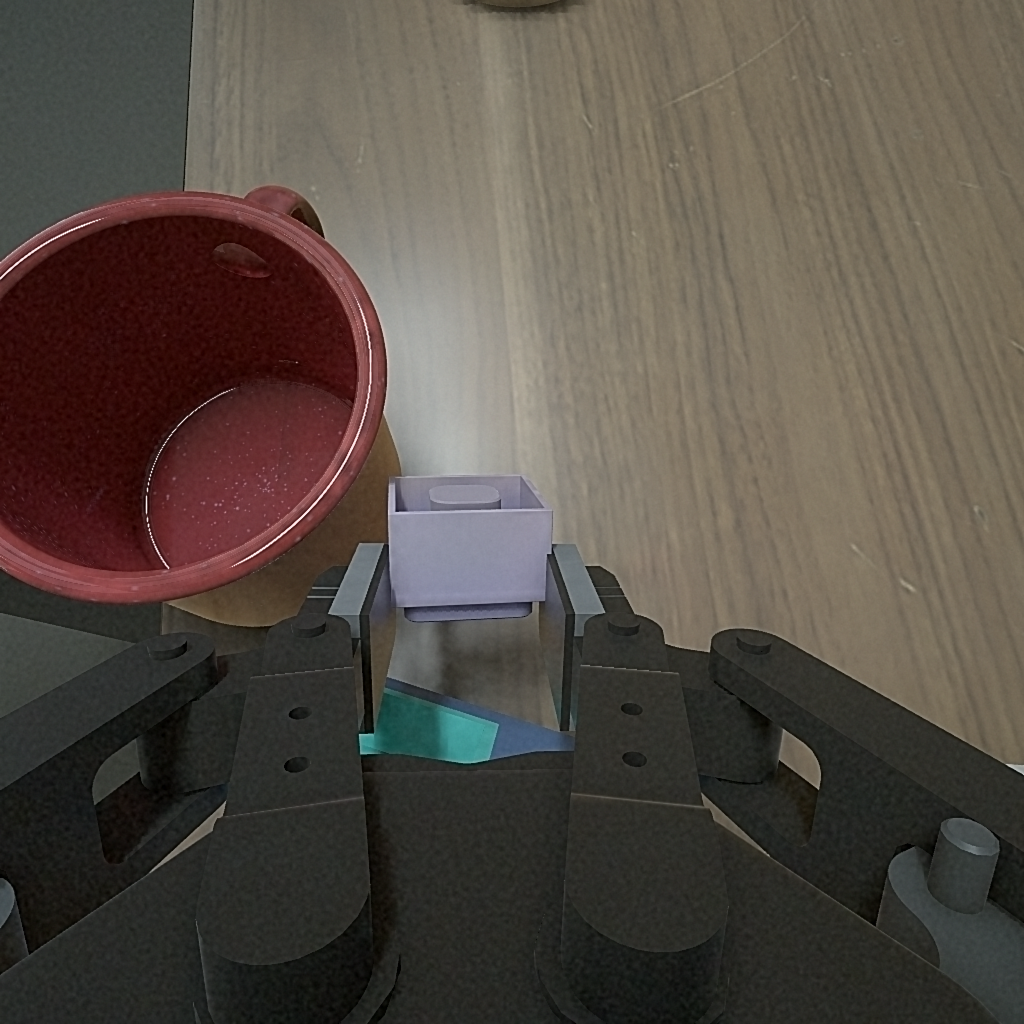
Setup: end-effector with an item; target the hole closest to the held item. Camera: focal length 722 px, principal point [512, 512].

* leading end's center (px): [464, 596]
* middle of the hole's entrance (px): [404, 730]
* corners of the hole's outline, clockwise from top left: [356, 683], [485, 725], [464, 789], [306, 737]
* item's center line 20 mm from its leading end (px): [464, 509]
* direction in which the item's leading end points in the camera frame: [-0.02, 0.96, 0.27]
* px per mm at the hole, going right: 4.6
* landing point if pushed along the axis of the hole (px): [426, 725]
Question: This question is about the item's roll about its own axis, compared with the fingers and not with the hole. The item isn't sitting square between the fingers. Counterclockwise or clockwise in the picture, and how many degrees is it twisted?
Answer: Counterclockwise, 6°
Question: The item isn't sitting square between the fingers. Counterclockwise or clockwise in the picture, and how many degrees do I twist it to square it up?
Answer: Clockwise, 6°
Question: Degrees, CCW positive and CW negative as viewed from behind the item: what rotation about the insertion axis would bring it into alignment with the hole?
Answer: -16°
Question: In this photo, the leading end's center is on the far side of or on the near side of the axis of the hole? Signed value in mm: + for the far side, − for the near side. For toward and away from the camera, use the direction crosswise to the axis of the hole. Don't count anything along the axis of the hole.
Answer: +6.0
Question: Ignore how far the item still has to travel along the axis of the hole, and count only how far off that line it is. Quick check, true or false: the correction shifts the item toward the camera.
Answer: True
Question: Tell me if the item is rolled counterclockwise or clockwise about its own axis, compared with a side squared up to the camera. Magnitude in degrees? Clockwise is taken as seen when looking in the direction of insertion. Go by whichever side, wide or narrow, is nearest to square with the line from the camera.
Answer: counterclockwise, 5 deg
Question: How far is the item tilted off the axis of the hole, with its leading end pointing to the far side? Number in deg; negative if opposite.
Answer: +9
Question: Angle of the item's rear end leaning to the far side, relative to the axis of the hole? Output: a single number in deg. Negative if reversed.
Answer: -9
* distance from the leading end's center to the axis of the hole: 7.4 mm
